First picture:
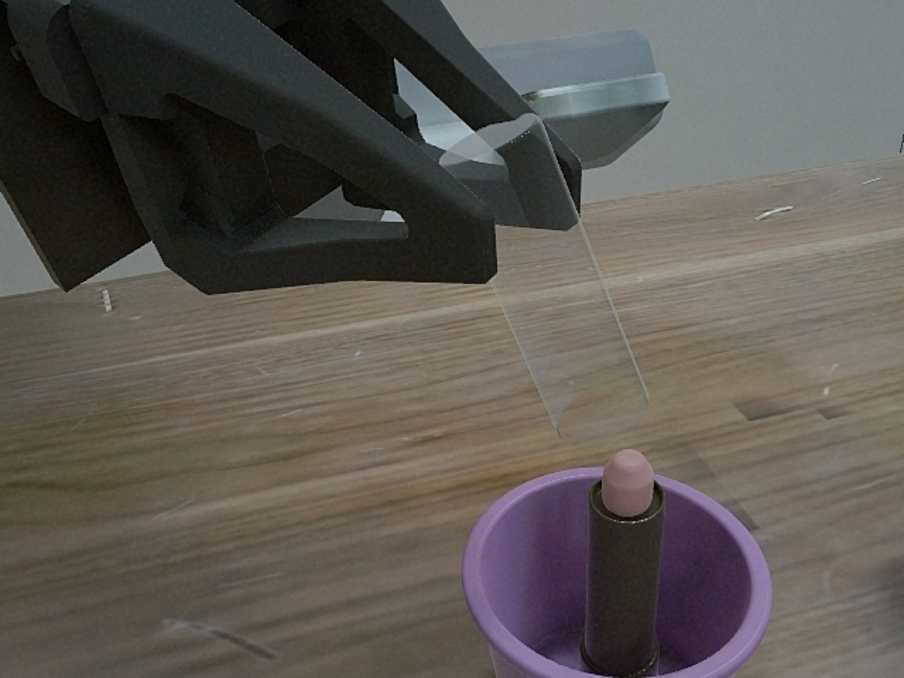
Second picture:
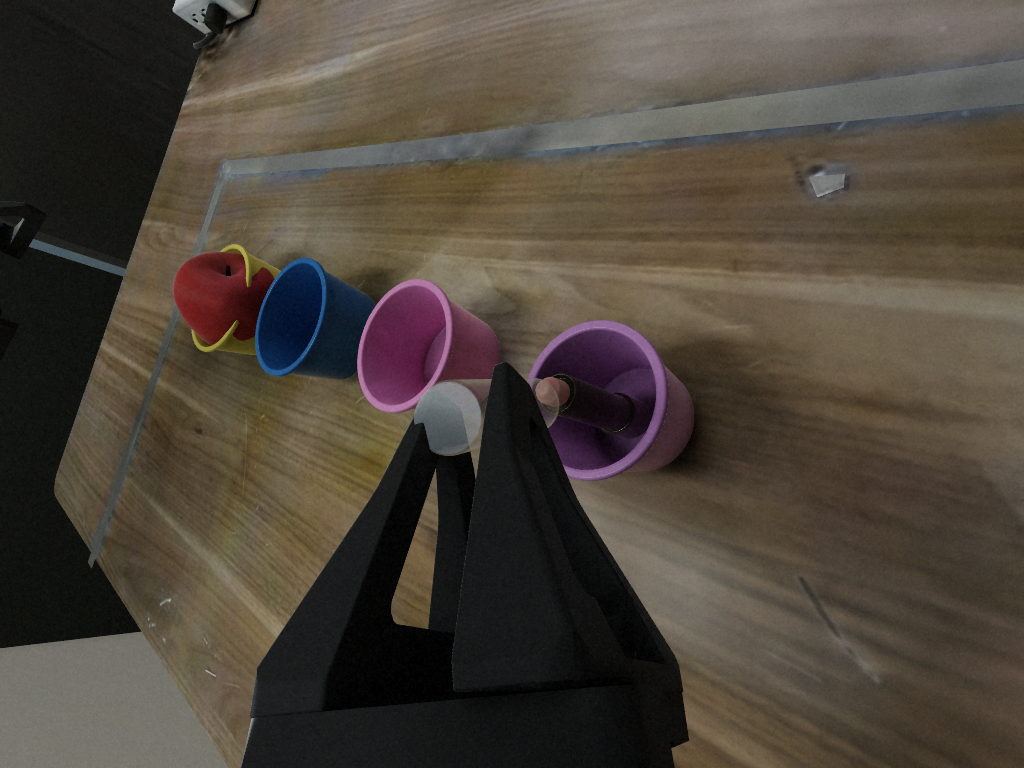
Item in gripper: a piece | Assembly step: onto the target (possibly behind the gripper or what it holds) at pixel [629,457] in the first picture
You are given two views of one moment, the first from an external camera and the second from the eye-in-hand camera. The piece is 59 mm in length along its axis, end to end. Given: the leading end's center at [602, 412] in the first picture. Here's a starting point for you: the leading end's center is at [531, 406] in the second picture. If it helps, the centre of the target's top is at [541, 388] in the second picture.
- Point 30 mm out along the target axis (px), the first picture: [635, 324]
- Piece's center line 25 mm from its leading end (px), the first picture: [557, 307]
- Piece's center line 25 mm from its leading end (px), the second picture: [503, 409]
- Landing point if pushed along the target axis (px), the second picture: [542, 409]
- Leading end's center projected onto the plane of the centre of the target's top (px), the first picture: [601, 438]

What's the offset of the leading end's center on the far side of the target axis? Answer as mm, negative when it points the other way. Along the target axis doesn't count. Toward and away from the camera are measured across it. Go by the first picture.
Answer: 5

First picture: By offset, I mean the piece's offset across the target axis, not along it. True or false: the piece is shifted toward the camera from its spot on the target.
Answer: False

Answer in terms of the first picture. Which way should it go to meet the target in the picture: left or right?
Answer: Right

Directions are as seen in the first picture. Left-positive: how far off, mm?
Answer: 6 mm

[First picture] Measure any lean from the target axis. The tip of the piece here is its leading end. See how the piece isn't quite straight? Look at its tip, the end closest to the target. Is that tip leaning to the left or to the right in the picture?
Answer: Right

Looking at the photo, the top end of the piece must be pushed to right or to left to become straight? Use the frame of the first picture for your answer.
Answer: right

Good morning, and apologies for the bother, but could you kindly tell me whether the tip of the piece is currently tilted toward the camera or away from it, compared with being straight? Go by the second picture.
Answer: Away

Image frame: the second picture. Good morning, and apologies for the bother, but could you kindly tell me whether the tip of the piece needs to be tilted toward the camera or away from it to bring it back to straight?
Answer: Toward

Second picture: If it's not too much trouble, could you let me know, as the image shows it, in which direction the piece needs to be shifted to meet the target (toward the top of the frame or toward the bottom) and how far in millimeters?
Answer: Toward the top of the frame, 7 mm
